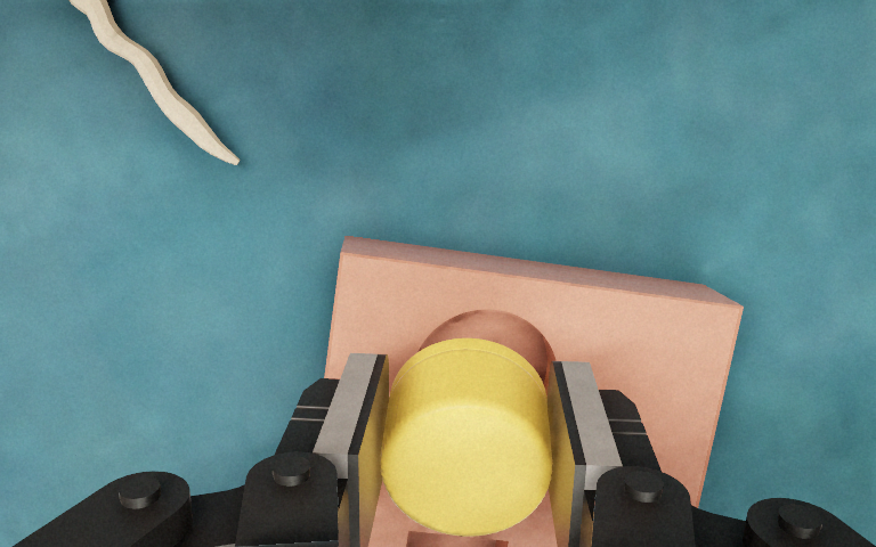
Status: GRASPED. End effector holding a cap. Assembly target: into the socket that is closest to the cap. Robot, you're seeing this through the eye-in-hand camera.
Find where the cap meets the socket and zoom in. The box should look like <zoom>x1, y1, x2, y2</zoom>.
<zoom>340, 180, 650, 490</zoom>
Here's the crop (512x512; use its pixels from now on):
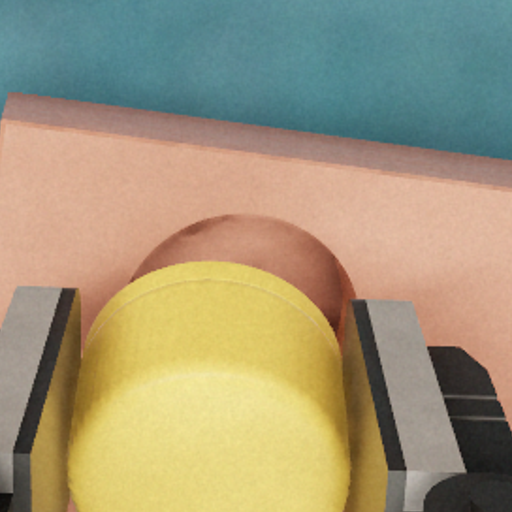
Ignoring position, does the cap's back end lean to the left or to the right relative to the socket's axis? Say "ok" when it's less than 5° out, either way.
left
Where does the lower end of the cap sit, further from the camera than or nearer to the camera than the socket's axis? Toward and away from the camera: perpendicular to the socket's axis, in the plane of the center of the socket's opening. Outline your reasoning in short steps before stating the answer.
Leading end at (211, 374), socket at (239, 333)
Gap along the axis ≈ 15.6 mm
Pushed straight in, it lands at (198, 330)
Its miss has a component of 15.1 px nearer to the camera
Scale that way ≈ 7.38 px/mm
Offset = 15.1 / 7.38 = 2.0 mm
Answer: nearer
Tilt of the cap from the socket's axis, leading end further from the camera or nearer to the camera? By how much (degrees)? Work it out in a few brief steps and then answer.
Leading end at (211, 374)
20 mm back along its center line: (207, 485)
If it were straight, that would be at (231, 443)
The difference has a component of 35.6 px further from the camera
At about 8.99 px/mm, that's 35.6 / 8.99 = 4.0 mm
Its back end leans asin(4.0 / 20) = 12° that way, so its leading end points nearer to the camera
Answer: 12° nearer
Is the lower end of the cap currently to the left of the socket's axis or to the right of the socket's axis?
left
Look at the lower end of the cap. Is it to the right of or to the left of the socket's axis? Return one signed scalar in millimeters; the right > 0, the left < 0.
-4.8
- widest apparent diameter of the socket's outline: 246 px
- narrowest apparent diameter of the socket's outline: 232 px
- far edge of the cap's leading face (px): (250, 473)
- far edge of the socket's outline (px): (275, 442)
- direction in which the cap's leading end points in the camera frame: [0.05, -0.43, 0.90]
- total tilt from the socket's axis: 16°
